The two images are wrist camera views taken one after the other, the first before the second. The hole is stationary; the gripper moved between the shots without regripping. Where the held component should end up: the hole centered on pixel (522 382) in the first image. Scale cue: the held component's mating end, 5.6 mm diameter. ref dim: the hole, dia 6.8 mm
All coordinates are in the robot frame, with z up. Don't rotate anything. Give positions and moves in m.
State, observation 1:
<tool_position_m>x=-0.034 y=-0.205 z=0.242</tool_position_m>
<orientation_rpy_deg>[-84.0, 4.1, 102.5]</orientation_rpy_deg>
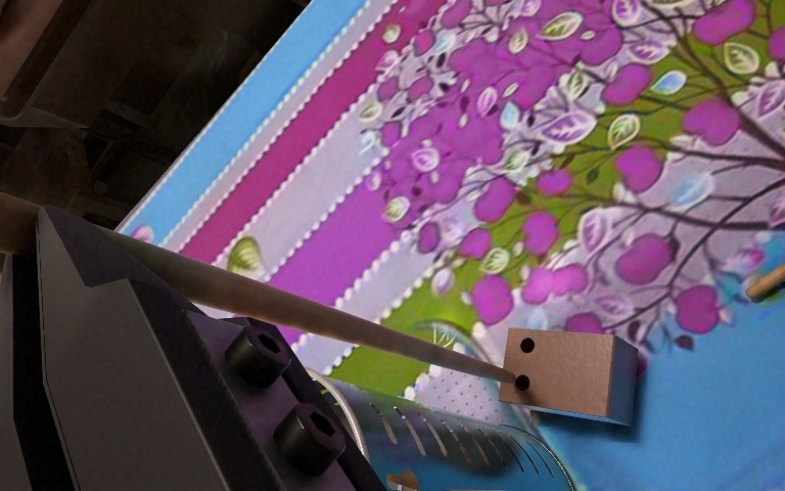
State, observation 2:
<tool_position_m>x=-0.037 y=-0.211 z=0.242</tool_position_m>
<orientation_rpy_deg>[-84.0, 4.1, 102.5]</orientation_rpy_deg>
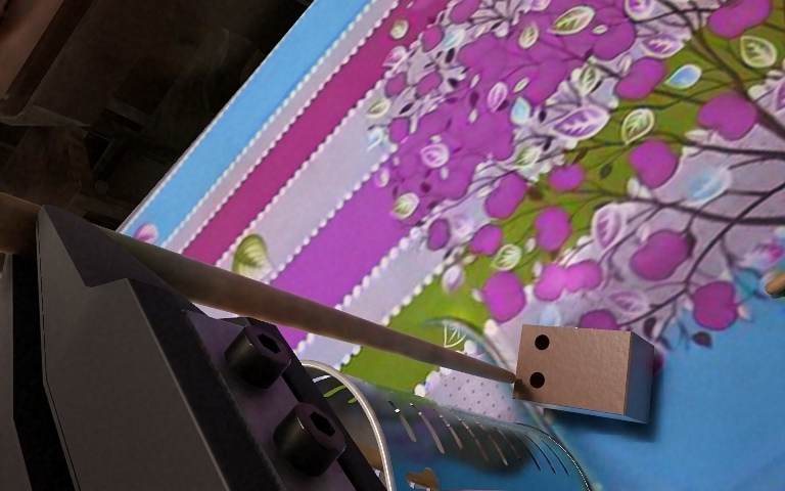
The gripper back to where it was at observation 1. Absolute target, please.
x=-0.034 y=-0.205 z=0.242

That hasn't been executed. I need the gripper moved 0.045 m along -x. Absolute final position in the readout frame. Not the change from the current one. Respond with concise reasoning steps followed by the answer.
Now at x=-0.037 y=-0.211 z=0.242
Move by x=-0.045 y=0.000 z=0.000
x: -0.037 - 0.045 = -0.082
y: -0.211 + 0.000 = -0.211
z: 0.242 + 0.000 = 0.242
So: x=-0.082 y=-0.211 z=0.242

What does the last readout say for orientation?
[-84.0, 4.1, 102.5]
